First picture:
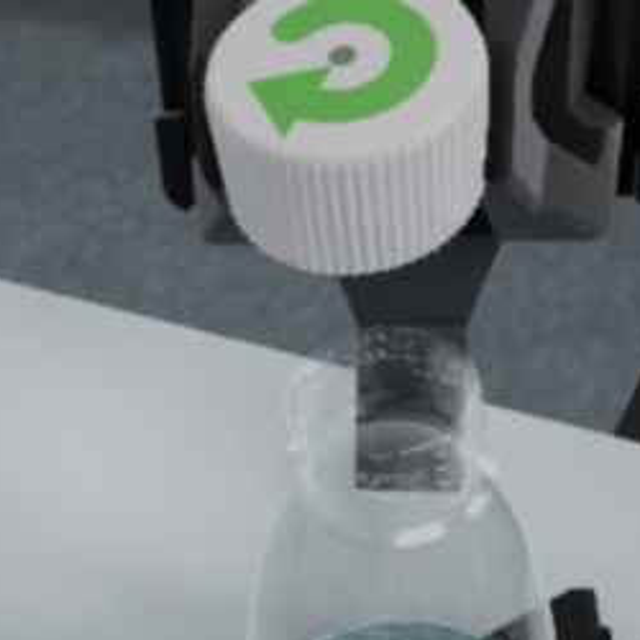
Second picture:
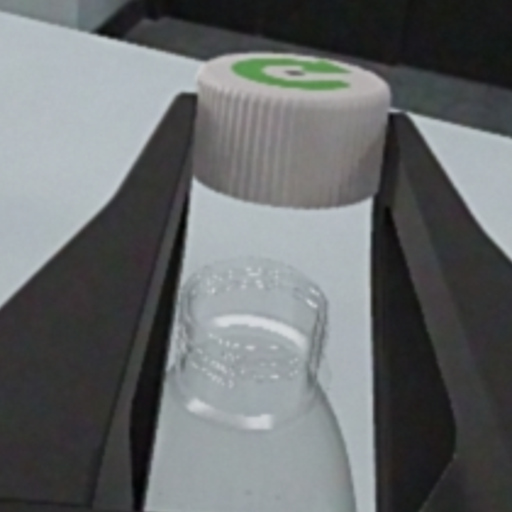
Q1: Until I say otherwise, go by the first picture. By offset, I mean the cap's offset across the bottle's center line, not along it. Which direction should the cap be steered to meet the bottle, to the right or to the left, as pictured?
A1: It should be steered to the right.

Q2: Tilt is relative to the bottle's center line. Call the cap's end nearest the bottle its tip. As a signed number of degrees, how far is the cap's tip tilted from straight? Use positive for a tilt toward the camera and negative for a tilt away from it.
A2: -12°

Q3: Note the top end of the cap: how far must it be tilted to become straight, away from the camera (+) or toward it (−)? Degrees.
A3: 12°

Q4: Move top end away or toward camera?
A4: away

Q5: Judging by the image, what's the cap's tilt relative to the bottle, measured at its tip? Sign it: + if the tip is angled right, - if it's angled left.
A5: 2°

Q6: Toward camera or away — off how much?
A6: 4.9 mm away from the camera.

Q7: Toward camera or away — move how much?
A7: 4.9 mm toward the camera.

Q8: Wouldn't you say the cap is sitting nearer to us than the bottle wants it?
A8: No
